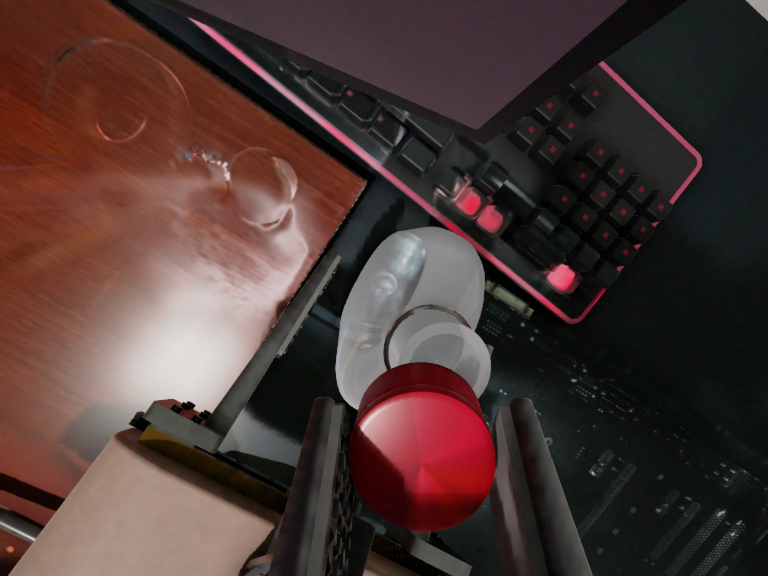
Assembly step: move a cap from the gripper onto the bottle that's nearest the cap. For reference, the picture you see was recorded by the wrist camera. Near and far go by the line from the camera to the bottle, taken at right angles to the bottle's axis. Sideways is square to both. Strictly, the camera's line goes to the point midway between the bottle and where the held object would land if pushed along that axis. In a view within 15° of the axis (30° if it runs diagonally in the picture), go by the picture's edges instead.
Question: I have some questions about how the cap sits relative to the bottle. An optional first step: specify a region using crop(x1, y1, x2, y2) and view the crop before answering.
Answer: crop(220, 240, 540, 560)
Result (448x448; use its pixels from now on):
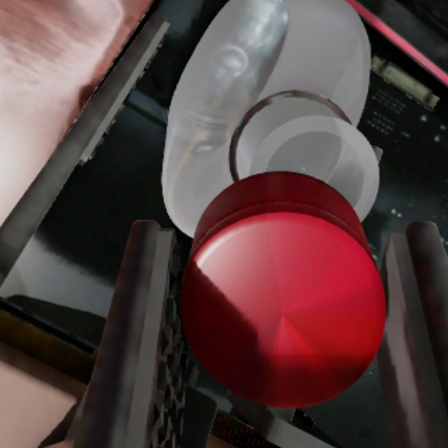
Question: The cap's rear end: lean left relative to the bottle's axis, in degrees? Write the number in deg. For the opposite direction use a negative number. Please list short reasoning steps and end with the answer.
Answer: Leading end at (280, 256)
10 mm back along its center line: (281, 285)
If it were straight, that would be at (292, 285)
The difference has a component of 9.4 px left
At about 6.47 px/mm, that's 9.4 / 6.47 = 1.5 mm
Its rear end leans asin(1.5 / 10) = 9° that way, so its leading end points right
=> 9
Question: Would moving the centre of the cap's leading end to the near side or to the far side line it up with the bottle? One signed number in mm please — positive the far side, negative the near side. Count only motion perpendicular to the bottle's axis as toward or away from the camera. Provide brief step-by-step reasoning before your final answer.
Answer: Leading end at (280, 256), bottle at (314, 181)
Gap along the axis ≈ 8.4 mm
Pushed straight on, it lands at (271, 236)
Its miss has a component of 25.9 px to the far side
Scale that way ≈ 5.06 px/mm
Offset = 25.9 / 5.06 = 5.1 mm
=> -5.1
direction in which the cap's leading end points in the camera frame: [0.07, -0.12, 0.99]
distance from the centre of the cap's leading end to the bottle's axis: 13.2 mm
